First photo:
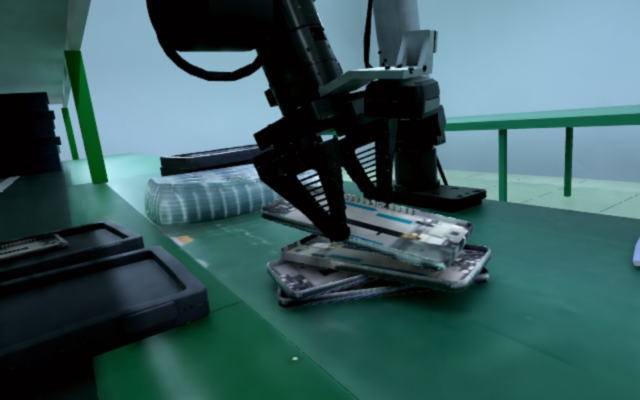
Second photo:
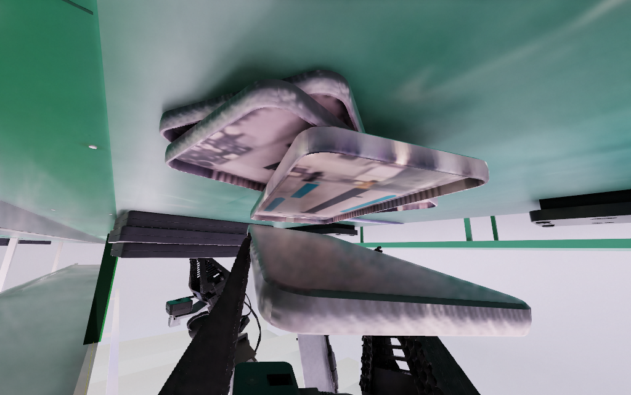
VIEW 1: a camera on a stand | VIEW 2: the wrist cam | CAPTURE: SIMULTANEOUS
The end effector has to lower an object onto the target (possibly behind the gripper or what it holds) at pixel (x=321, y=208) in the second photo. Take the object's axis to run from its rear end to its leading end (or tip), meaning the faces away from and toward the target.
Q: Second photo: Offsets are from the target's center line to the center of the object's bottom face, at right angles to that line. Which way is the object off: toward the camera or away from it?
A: Toward the camera, 12 mm.

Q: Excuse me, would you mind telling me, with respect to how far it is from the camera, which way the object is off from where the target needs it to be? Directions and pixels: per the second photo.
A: Too near the camera

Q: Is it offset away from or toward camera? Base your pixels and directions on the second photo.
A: Toward

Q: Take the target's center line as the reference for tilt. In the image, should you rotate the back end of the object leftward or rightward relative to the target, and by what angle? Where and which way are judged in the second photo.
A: Rightward, 8°

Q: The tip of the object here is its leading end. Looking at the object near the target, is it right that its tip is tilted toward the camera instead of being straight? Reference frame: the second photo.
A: Yes
